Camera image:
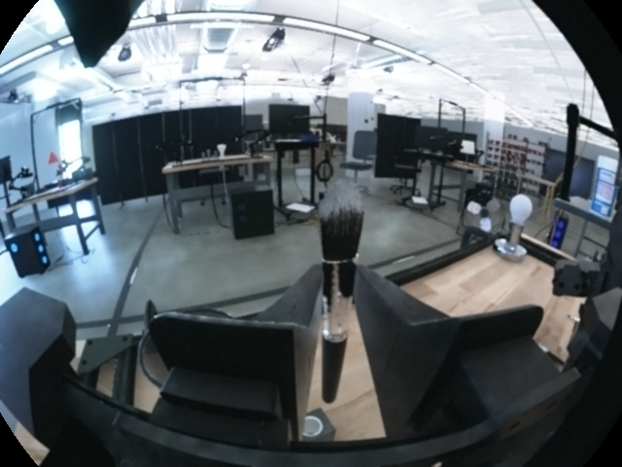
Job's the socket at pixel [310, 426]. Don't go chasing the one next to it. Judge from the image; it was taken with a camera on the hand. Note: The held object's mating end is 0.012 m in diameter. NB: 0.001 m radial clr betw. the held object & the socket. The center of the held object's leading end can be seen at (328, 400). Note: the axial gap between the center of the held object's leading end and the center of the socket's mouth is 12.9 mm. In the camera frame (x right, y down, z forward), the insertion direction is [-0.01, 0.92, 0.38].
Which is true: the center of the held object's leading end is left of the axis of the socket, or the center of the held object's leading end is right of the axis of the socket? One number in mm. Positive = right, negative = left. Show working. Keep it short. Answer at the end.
Bottom at (328, 400), socket at (310, 426)
Gap along the axis ≈ 12.9 mm
Pushed straight in, it lands at (327, 407)
Its miss has a component of 15.5 px right
Scale that way ≈ 1.37 px/mm
Offset = 15.5 / 1.37 = 11.3 mm
Final answer: 11.3

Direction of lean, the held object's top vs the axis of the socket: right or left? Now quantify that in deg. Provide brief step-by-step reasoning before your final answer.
Bottom at (328, 400)
50 mm back along its center line: (332, 360)
If it were straight, that would be at (333, 359)
The difference has a component of 1.0 px left
At about 1.74 px/mm, that's 1.0 / 1.74 = 0.6 mm
Its top leans asin(0.6 / 50) = 1° that way, so its bottom points right
Final answer: left, 1 deg

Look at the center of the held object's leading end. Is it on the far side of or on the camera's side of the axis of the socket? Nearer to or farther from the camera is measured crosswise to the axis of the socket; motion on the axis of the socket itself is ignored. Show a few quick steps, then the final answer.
Bottom at (328, 400), socket at (310, 426)
Gap along the axis ≈ 12.9 mm
Pushed straight in, it lands at (327, 407)
Its miss has a component of 19.6 px away from the camera
Scale that way ≈ 1.14 px/mm
Offset = 19.6 / 1.14 = 17.2 mm
Final answer: far side

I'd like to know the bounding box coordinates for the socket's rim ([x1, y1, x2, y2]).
[300, 418, 320, 434]

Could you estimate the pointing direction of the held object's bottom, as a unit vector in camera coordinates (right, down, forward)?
[0.00, 0.92, 0.39]
